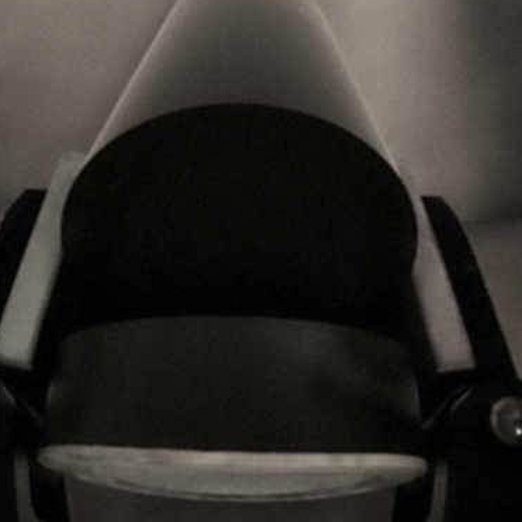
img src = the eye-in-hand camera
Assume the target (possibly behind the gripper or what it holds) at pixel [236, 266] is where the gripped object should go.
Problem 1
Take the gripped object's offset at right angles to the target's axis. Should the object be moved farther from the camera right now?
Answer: No
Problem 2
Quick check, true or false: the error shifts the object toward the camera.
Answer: False
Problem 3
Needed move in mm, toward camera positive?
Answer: 13 mm
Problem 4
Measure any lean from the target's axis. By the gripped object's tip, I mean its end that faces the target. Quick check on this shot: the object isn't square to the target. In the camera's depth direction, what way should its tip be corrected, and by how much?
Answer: Away from the camera, 18°
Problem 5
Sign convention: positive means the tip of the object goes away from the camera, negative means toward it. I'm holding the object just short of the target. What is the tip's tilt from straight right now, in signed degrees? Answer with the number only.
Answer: -18
